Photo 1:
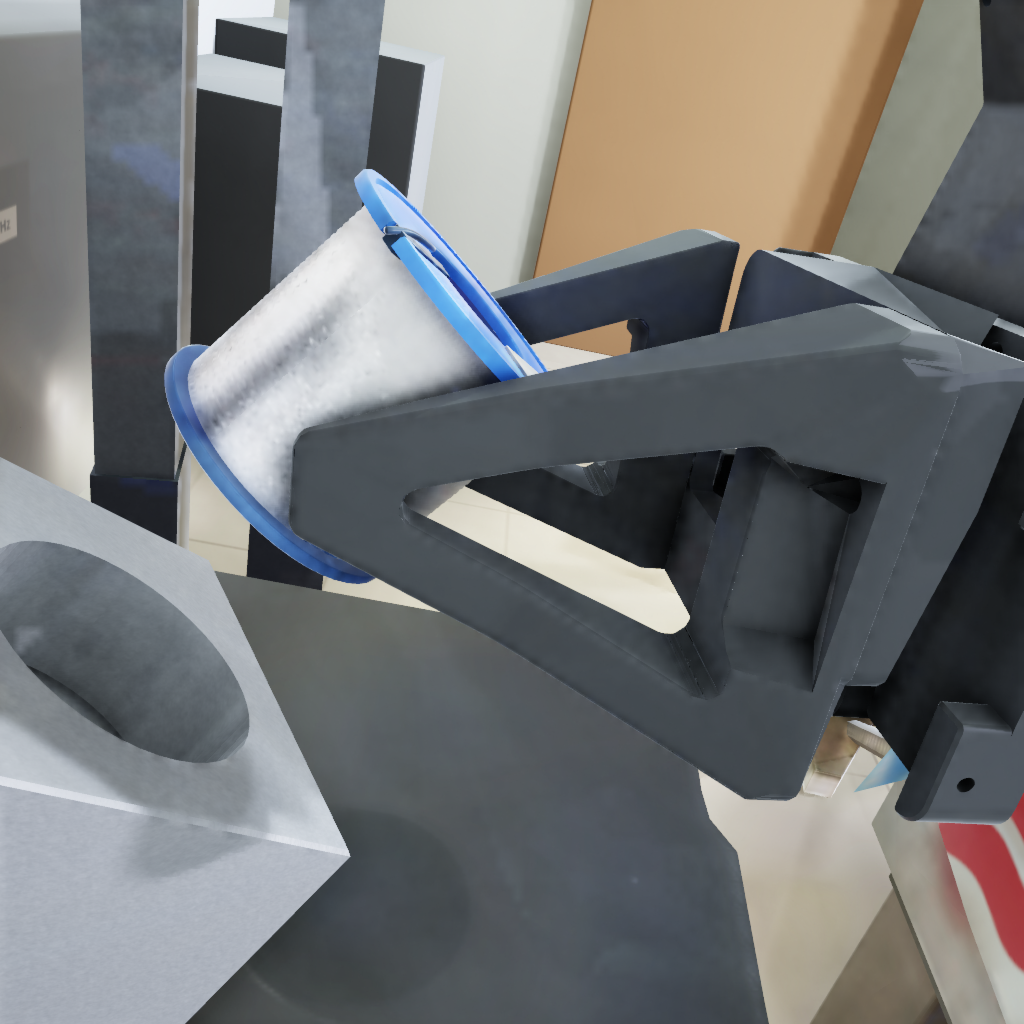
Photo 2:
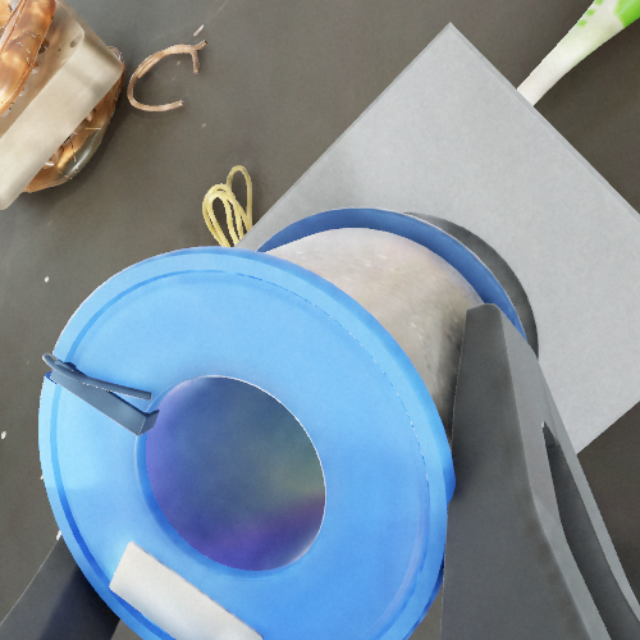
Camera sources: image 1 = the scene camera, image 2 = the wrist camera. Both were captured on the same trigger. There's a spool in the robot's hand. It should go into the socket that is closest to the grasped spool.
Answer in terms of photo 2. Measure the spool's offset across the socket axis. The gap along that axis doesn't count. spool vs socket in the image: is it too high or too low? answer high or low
high
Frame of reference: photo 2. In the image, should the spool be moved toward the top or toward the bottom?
Bottom
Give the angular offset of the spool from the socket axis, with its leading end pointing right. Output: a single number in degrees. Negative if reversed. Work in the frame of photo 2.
9
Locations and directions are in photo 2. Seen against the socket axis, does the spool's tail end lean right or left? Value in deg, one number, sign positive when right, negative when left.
-9
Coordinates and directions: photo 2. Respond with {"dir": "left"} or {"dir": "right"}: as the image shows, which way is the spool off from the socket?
{"dir": "right"}
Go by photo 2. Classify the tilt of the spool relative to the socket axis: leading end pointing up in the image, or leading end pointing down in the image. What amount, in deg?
7 deg up
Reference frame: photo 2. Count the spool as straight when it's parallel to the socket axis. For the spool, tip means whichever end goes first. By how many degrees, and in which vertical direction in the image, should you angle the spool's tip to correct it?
7° down
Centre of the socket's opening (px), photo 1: (129, 646)
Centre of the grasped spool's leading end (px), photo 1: (281, 466)
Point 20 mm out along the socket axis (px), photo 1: (211, 558)
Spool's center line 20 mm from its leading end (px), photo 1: (372, 389)
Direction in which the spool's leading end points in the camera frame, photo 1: [-0.77, 0.60, 0.21]
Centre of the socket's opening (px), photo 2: (399, 348)
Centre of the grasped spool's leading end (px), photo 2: (368, 371)
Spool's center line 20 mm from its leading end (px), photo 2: (310, 415)
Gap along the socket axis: 38.2 mm
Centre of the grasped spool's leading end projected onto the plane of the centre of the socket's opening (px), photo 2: (414, 336)
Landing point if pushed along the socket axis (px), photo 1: (126, 633)
